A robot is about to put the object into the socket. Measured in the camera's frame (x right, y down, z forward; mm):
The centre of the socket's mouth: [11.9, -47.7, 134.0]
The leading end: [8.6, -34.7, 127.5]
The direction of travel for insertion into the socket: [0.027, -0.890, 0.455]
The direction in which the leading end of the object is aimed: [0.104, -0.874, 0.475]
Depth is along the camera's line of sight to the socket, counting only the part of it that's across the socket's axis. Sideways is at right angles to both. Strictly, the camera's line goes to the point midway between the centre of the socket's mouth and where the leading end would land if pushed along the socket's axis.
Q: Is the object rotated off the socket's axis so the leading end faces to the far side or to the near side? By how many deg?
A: 1.7° to the far side
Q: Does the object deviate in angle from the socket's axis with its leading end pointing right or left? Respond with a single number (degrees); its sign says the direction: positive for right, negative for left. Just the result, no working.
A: 4.3
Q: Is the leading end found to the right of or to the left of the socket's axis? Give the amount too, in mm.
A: 2.9 mm left
